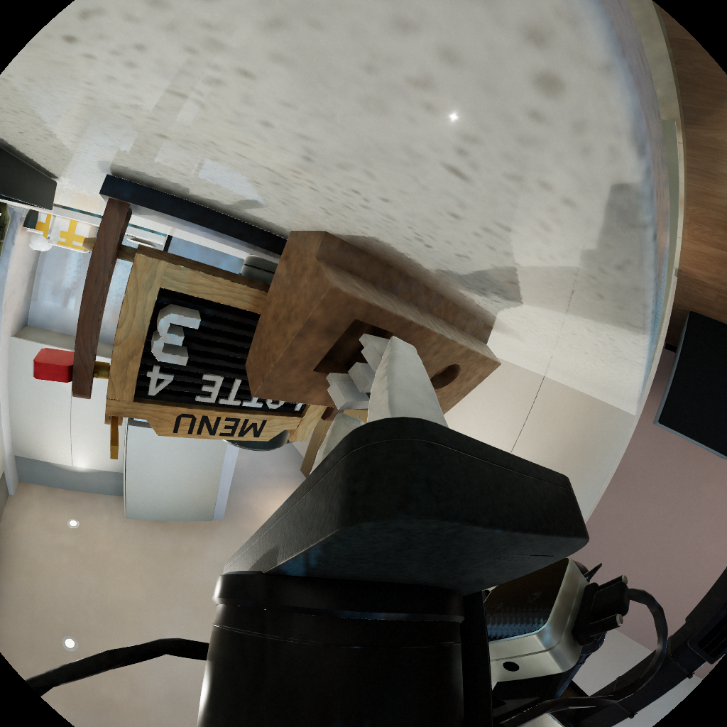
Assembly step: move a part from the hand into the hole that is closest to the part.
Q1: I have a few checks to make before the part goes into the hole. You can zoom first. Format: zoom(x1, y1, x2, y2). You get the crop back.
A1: zoom(300, 270, 450, 420)
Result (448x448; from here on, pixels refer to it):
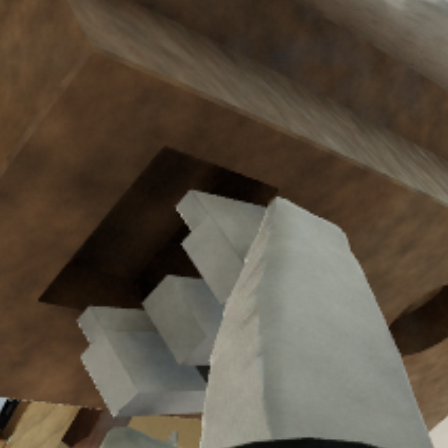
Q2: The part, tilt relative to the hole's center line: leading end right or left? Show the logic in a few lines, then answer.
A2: Leading end at [171, 262]
10 mm back along its center line: [204, 314]
If it were straight, that would be at [196, 313]
The difference has a component of 6.7 px right
At about 7.04 px/mm, that's 6.7 / 7.04 = 1.0 mm
Its back end leans asin(1.0 / 10) = 6° that way, so its leading end points left
Final answer: left
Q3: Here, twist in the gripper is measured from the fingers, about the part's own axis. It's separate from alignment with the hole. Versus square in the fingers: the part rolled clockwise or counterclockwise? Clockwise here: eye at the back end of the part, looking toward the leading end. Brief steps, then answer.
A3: Across its leading end, its midline runs from [116, 322] to [229, 197]
Square in the fingers, that would run from [127, 322] to [219, 196]
So it's rolled about 9° clockwise
Final answer: clockwise
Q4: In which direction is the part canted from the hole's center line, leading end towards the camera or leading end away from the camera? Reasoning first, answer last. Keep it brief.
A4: If it were straight, the part would be seen about 54° from end-on
It's seen about 61° from end-on
Its back end leans 61 - 54 = 7° away from the camera, so its leading end points towards the camera
Final answer: towards
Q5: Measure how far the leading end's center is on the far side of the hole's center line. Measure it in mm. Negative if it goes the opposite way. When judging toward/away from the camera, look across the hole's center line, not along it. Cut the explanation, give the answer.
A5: 0.5
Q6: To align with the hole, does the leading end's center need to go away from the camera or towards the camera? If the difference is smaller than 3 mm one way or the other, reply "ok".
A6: ok
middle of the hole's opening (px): [158, 244]
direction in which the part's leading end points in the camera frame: [-0.48, -0.74, 0.46]
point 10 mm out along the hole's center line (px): [183, 294]
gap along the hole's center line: 3.6 mm
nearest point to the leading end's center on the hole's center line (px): [167, 262]
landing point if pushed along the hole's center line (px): [162, 245]
